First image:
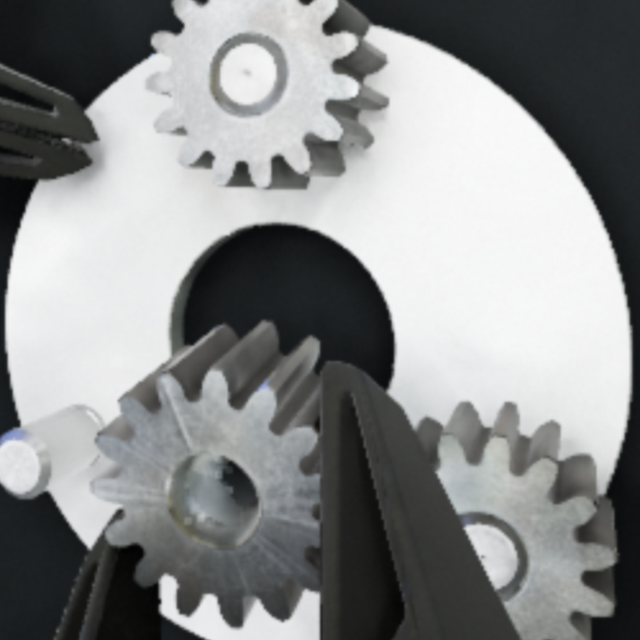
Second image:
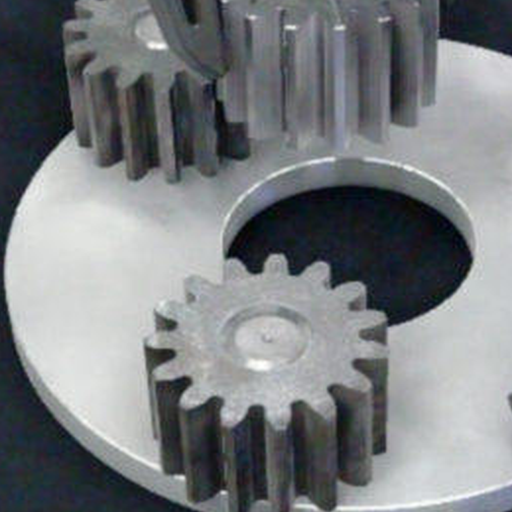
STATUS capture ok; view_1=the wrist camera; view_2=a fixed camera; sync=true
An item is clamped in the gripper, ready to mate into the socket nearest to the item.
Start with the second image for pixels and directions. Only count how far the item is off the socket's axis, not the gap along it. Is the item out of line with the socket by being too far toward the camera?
No
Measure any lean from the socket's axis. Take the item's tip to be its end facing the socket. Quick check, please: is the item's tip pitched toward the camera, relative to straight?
Yes
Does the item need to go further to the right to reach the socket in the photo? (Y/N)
Y
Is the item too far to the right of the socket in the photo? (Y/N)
N
